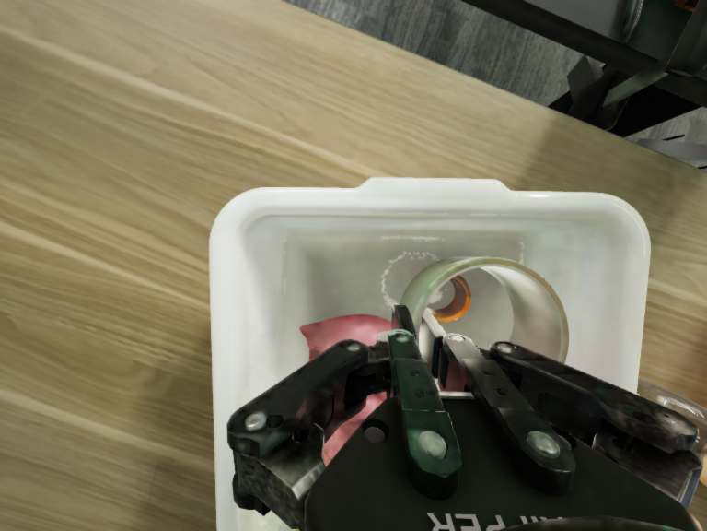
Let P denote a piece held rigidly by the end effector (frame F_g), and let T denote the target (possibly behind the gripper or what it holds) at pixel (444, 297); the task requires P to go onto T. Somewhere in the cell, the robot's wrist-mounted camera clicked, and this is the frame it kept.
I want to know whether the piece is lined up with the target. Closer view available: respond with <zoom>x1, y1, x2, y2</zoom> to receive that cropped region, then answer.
<zoom>310, 230, 520, 440</zoom>
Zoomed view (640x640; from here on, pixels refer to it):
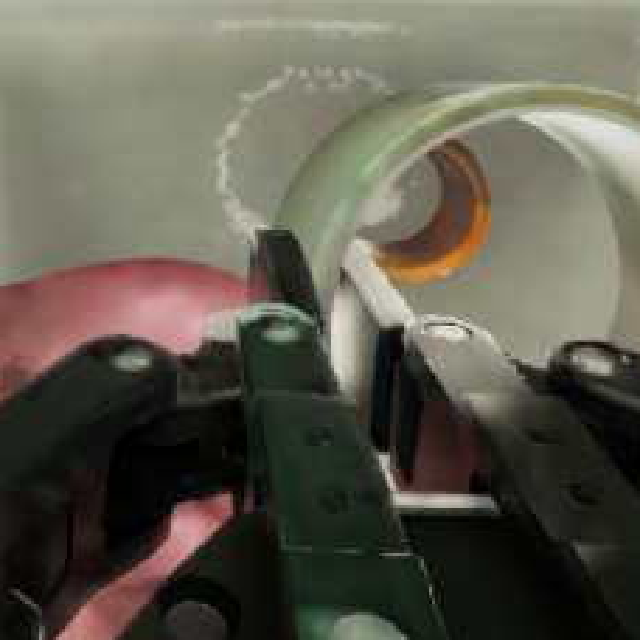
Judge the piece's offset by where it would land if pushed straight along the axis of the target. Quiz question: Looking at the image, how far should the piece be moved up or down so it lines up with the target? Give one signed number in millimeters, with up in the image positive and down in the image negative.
+5.8 mm
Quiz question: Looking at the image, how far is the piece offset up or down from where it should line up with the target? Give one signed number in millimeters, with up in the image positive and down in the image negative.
-5.8 mm
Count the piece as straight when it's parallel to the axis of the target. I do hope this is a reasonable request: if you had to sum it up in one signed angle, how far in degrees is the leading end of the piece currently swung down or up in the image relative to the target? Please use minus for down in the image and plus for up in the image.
-3°
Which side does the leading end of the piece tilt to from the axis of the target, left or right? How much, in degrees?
0°
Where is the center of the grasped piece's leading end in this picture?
(453, 275)
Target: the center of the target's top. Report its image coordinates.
(408, 206)
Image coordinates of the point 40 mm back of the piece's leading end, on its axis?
(532, 325)
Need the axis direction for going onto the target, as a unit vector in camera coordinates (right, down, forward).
[0.01, -0.09, 1.00]
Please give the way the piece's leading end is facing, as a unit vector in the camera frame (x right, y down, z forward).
[0.01, -0.04, 1.00]
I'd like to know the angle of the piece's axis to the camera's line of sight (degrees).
23°
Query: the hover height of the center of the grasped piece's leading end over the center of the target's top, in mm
48.6 mm
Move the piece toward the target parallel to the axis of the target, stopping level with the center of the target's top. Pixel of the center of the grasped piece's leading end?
(390, 226)
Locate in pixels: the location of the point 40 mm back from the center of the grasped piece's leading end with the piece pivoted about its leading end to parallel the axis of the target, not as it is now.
(533, 338)
